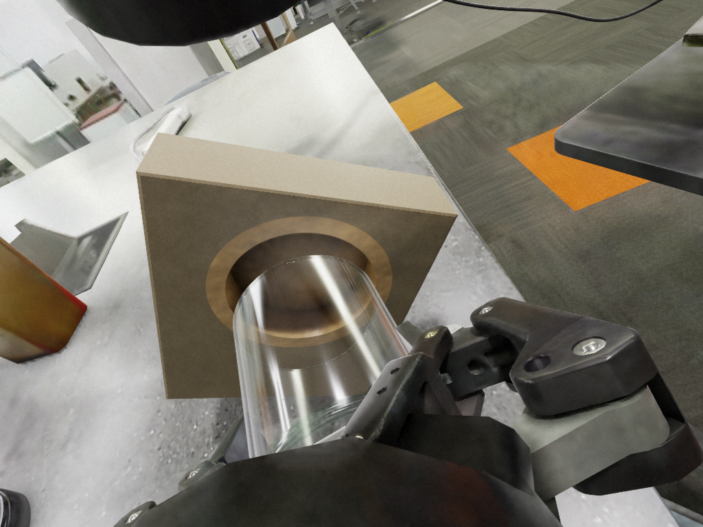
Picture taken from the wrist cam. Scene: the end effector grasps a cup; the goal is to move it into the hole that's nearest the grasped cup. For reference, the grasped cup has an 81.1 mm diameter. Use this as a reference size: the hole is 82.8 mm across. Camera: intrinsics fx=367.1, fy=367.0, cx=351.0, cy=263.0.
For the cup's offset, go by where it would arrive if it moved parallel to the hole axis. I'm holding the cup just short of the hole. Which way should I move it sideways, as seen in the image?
Left.

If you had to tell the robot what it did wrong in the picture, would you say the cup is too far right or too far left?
I'd say it's too far right.

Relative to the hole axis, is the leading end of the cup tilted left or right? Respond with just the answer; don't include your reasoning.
Left

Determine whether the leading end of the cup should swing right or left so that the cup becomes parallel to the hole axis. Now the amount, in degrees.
Right, 9°

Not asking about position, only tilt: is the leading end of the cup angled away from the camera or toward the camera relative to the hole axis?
Away

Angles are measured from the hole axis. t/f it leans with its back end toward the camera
true

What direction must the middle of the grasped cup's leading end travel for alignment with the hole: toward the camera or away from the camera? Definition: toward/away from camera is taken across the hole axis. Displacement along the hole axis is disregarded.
Toward

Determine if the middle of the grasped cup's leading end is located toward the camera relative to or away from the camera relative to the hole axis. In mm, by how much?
Away, 11.0 mm

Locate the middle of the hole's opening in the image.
(303,292)

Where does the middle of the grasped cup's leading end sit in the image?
(308,316)

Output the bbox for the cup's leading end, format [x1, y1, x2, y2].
[232, 253, 375, 369]

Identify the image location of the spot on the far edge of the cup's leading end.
(314,366)

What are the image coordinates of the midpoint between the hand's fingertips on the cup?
(332,380)

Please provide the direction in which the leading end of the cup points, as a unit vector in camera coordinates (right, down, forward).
[-0.31, -0.51, 0.80]

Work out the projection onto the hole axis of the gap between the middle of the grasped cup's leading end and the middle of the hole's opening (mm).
8.9 mm

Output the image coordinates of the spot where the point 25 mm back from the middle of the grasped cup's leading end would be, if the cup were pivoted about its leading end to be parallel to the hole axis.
(311,354)

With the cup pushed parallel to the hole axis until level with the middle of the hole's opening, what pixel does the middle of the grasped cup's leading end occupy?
(307,305)
